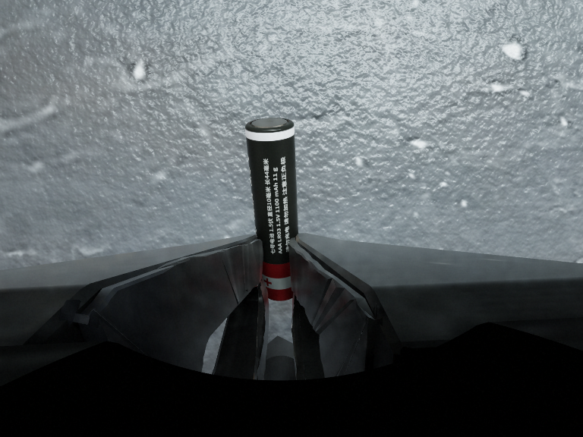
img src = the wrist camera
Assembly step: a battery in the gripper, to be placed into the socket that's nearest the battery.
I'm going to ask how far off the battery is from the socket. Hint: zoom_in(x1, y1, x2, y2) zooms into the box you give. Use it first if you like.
zoom_in(90, 107, 420, 437)
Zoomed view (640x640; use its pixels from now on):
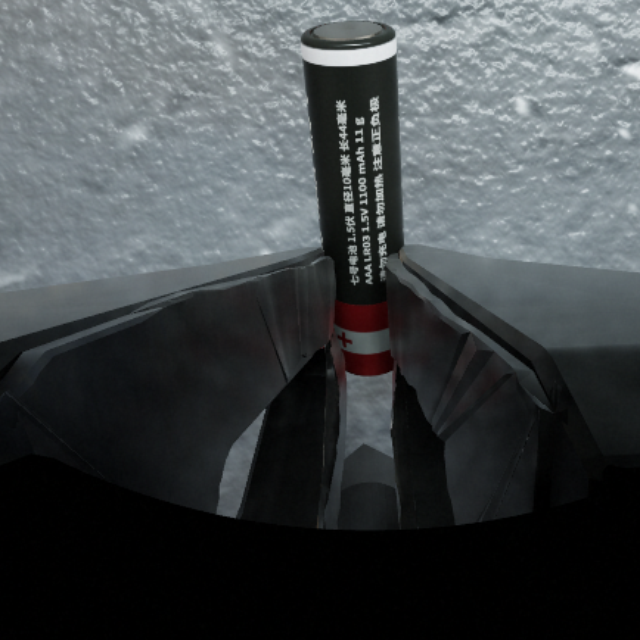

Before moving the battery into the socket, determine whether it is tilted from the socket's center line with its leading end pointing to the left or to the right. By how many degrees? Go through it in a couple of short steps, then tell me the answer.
Leading end at [371, 360]
30 mm back along its center line: [356, 155]
If it were straight, that would be at [358, 145]
The difference has a component of 2.6 px to the left
At about 8.51 px/mm, that's 2.6 / 8.51 = 0.3 mm
Its rear end leans asin(0.3 / 30) = 1° that way, so its leading end points to the right
Answer: 1° right

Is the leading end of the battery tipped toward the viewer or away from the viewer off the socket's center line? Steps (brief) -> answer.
Leading end at [371, 360]
30 mm back along its center line: [356, 155]
If it were straight, that would be at [358, 145]
The difference has a component of 8.3 px toward the viewer
At about 2.37 px/mm, that's 8.3 / 2.37 = 3.5 mm
Its rear end leans asin(3.5 / 30) = 7° that way, so its leading end points away from the viewer
Answer: Away

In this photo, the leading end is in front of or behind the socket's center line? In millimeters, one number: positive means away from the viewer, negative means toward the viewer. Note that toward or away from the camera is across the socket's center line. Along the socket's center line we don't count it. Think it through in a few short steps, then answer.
Leading end at [371, 360], socket at [367, 510]
Gap along the axis ≈ 27.7 mm
Pushed straight in, it lands at [380, 519]
Its miss has a component of 9.8 px toward the viewer
Scale that way ≈ 4.96 px/mm
Offset = 9.8 / 4.96 = 2.0 mm
Answer: -2.0
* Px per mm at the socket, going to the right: 6.6
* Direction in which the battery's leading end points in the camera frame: [0.04, 0.88, 0.47]
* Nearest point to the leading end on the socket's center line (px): [357, 353]
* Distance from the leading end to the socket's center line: 2.7 mm
